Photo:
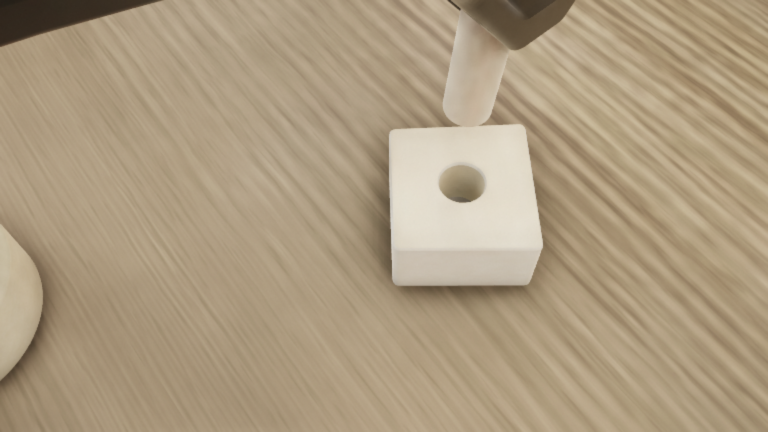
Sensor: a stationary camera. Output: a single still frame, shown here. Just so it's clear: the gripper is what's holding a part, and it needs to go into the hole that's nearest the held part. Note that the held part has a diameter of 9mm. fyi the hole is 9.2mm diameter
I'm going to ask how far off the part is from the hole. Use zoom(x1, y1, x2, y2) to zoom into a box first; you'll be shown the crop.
zoom(300, 0, 580, 280)
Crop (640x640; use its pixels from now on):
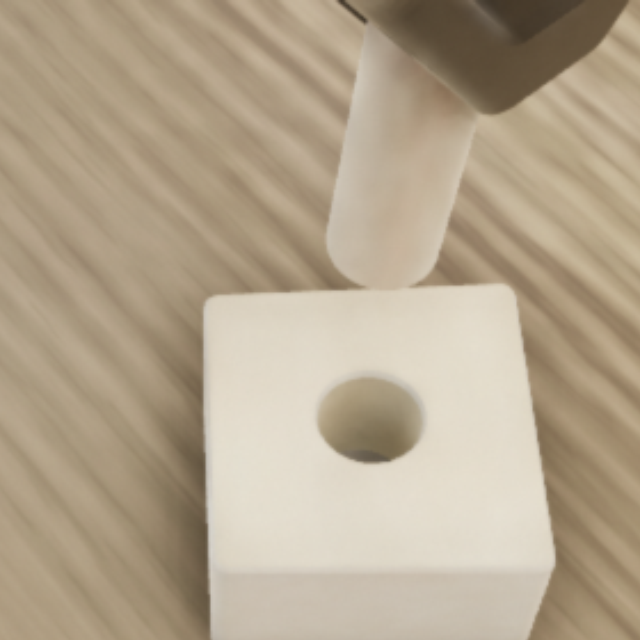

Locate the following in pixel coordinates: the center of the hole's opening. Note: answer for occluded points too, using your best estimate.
(370, 414)

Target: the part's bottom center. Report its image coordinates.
(381, 246)

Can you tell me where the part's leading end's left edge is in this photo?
(325, 237)

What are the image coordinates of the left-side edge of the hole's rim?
(316, 406)

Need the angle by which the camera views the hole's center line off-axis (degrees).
34 deg

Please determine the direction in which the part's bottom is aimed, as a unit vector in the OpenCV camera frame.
[-0.05, 0.48, 0.88]

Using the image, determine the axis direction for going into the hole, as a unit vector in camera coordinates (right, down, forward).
[0.01, 0.52, 0.85]

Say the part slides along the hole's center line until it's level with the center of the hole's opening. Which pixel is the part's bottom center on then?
(363, 379)

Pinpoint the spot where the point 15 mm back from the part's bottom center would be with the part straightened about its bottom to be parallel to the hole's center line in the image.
(400, 112)

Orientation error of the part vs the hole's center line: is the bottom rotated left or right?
Left

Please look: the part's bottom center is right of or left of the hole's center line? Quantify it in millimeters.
Left, 1.1 mm

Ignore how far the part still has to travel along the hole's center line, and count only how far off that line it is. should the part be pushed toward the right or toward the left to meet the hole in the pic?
toward the right

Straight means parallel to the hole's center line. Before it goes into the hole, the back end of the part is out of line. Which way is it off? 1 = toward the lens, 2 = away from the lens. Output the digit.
1

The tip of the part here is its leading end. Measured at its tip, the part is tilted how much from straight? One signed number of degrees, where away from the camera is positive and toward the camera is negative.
+2°

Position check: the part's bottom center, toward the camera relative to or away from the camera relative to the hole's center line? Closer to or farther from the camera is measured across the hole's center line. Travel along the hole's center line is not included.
Away
